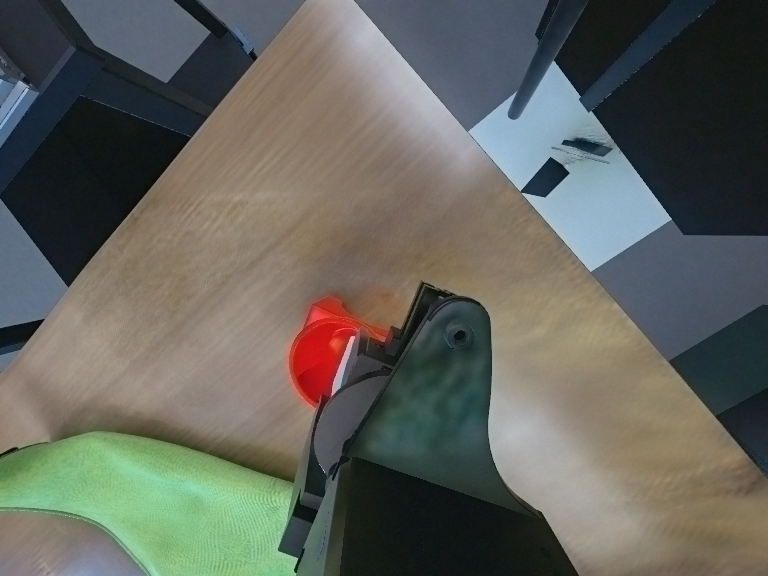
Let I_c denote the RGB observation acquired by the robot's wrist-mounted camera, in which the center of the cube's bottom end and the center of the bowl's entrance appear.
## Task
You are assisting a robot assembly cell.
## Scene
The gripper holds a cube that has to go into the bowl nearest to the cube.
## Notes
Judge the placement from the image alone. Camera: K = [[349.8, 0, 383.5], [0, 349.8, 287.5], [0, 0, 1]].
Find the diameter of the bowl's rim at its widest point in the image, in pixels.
93 px
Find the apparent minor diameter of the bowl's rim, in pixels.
84 px
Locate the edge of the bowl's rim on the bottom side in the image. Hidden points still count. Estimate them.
(337, 411)
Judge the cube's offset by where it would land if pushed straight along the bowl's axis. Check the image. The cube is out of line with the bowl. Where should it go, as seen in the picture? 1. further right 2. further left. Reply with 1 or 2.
2
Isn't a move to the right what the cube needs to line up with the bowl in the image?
No
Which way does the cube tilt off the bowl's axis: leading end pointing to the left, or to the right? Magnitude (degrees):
left, 15.7°
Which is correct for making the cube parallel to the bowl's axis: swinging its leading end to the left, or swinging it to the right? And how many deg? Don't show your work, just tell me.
right, 15.7°
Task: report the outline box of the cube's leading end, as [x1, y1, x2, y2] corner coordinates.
[332, 334, 404, 399]
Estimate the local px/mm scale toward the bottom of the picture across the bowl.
2.1
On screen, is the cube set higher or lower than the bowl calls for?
higher
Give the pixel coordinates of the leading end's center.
(368, 367)
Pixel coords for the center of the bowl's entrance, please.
(336, 368)
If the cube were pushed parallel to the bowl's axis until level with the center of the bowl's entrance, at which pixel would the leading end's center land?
(372, 361)
